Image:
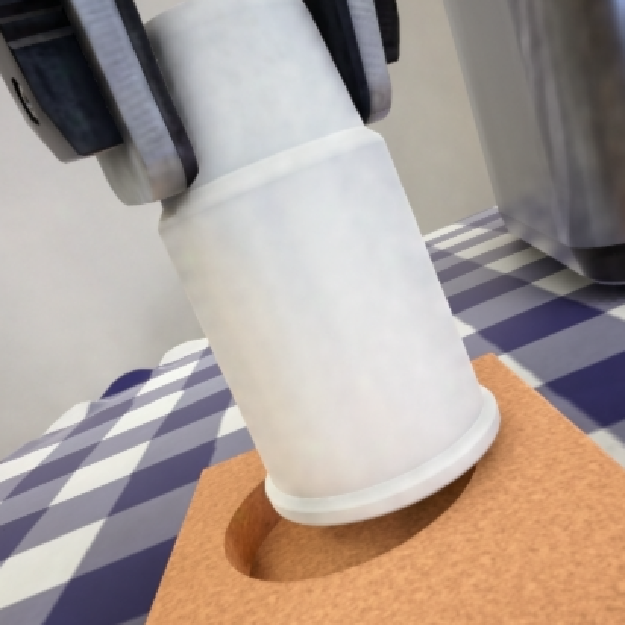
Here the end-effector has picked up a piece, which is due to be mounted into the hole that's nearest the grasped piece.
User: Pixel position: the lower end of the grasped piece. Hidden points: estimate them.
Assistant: (383, 451)
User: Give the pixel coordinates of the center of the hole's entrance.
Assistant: (348, 484)
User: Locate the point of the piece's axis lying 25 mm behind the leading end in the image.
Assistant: (332, 329)
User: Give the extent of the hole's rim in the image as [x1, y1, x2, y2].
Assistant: [224, 414, 479, 581]
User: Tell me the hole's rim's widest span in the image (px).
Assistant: 276
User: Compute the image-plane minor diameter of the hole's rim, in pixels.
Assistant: 127
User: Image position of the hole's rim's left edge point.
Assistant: (223, 541)
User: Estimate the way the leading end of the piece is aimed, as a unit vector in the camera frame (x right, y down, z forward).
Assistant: [0.35, 0.85, 0.40]
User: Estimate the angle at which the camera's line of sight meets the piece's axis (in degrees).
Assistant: 65
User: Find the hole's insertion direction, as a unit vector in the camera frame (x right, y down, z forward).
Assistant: [0.35, 0.84, 0.41]
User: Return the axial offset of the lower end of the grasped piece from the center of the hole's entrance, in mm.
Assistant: 2.0
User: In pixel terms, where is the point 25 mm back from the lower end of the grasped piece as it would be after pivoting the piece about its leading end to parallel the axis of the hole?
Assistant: (331, 330)
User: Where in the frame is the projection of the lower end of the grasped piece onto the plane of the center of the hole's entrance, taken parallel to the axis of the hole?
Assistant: (387, 460)
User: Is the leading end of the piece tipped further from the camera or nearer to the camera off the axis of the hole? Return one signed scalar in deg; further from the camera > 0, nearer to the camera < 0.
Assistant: -1
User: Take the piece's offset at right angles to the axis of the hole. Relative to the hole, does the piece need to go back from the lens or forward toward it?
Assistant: Forward toward the lens, 2.6 mm.
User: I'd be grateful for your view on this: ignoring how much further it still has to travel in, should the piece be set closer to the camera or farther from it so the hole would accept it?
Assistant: closer
